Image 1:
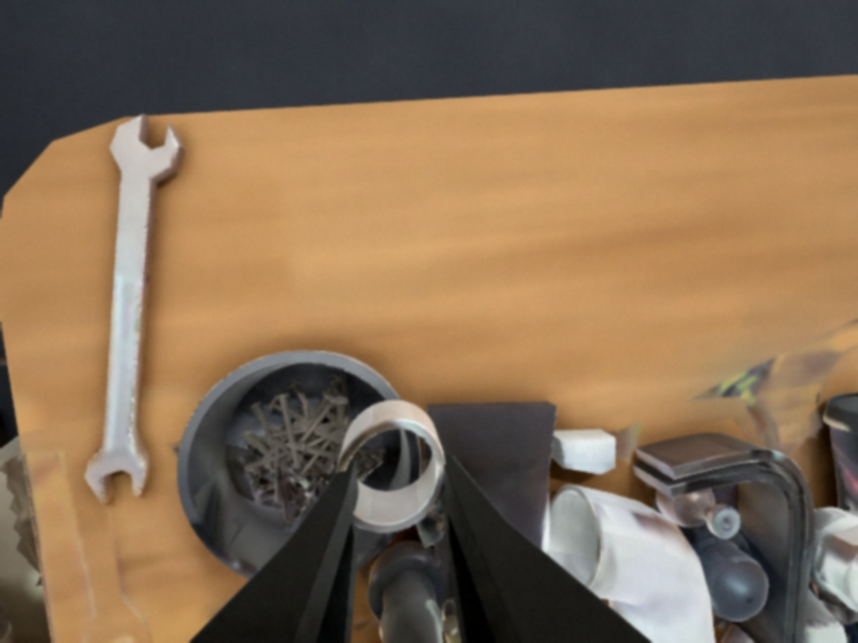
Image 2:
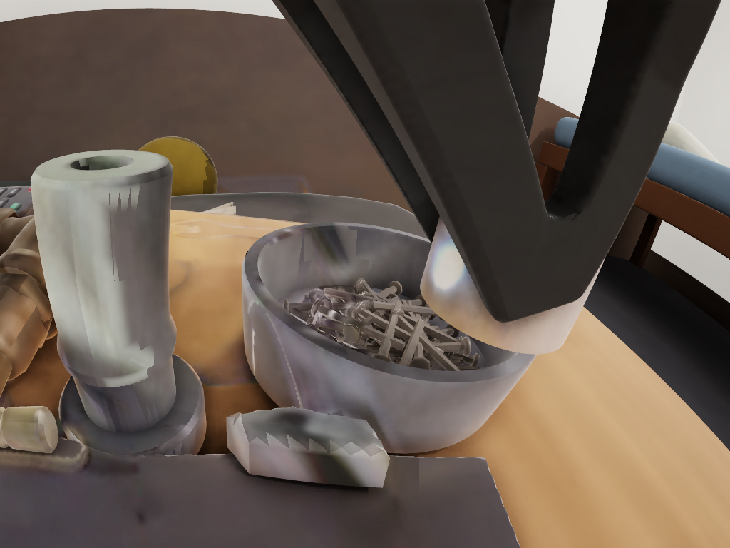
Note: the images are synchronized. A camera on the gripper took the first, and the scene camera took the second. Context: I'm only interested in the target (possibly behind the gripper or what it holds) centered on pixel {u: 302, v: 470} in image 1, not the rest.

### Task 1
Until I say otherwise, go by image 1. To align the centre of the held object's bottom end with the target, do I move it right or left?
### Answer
left
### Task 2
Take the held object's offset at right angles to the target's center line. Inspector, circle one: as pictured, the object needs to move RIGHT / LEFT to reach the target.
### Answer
Left
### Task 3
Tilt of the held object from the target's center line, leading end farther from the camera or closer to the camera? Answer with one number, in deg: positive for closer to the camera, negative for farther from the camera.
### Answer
1
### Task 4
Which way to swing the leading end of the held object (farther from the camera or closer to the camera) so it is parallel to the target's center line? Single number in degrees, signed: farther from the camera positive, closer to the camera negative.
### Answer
1
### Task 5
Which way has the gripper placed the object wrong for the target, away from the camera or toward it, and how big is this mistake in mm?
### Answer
Toward the camera, 18.0 mm.
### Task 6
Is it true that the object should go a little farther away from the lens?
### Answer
Yes
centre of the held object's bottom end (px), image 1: (390, 447)
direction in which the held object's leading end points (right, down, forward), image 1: [-0.10, -0.04, 0.99]
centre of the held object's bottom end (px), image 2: (494, 306)
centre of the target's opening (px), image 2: (398, 277)
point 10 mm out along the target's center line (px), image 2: (409, 241)
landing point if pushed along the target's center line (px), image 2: (474, 351)
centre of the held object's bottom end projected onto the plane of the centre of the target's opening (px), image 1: (390, 435)
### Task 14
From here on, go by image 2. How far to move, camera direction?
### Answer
21.0 mm away from the camera.
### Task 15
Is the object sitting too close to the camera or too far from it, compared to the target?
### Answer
Too close
